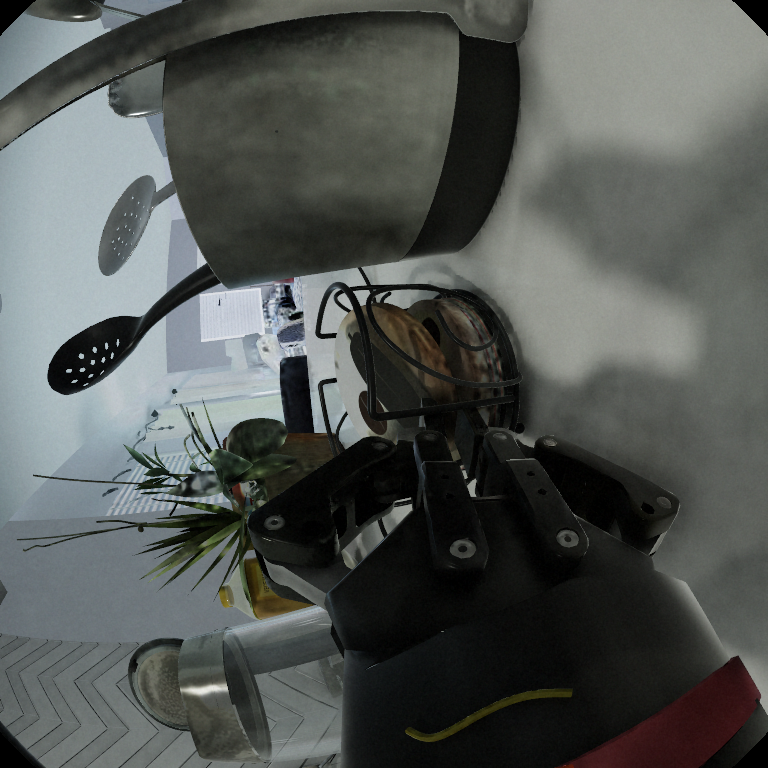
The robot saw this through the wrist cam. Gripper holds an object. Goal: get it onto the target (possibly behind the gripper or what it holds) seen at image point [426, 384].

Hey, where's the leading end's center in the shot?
(393, 388)
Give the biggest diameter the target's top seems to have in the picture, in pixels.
168 px
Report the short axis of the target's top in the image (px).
80 px
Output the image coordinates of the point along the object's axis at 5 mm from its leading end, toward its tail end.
(386, 391)
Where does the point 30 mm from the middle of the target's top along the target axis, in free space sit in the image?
(379, 391)
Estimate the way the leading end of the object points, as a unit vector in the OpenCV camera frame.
[0.78, -0.31, 0.54]
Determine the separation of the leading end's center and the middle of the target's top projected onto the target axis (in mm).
20.8 mm
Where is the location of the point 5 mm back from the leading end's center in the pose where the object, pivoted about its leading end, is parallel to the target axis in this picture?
(385, 389)
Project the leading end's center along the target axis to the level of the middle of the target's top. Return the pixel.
(425, 383)
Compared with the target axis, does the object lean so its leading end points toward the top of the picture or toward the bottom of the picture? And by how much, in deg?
Up, 12 degrees
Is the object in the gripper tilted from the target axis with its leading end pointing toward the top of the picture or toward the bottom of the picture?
Up
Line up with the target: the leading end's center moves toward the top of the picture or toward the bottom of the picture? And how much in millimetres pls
Down, 0.3 mm
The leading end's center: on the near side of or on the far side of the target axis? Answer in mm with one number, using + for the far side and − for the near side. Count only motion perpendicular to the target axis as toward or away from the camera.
0.8
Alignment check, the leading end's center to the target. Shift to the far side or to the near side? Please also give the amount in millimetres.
Near side, 0.8 mm
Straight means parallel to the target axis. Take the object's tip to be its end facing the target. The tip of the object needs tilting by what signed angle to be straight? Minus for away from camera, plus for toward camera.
+12°
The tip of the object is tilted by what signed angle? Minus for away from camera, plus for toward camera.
-12°
